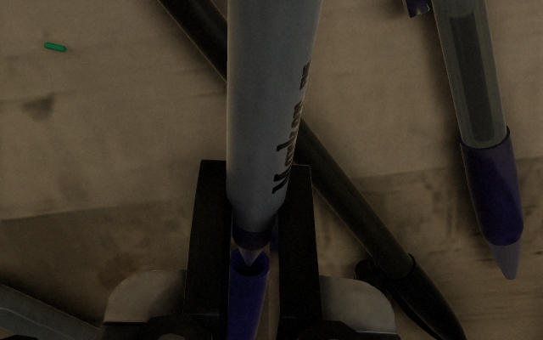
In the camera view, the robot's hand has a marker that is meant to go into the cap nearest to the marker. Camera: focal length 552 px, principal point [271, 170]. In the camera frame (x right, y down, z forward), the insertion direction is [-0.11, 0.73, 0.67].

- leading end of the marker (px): [248, 264]
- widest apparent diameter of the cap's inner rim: 34 px
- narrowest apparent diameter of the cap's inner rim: 27 px
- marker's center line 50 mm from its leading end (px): [259, 158]
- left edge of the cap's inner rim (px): [231, 260]
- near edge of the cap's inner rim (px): [246, 276]
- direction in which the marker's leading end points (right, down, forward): [-0.07, 0.50, 0.86]
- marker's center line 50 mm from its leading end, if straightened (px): [269, 97]
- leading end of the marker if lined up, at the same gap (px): [252, 234]
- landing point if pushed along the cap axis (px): [245, 292]
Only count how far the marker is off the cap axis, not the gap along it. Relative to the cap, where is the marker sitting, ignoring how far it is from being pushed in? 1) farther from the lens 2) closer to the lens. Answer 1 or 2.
2
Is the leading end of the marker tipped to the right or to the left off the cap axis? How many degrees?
right, 1°
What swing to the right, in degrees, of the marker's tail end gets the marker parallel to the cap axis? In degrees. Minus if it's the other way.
+1
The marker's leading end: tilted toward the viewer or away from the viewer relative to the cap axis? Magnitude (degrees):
away, 17°
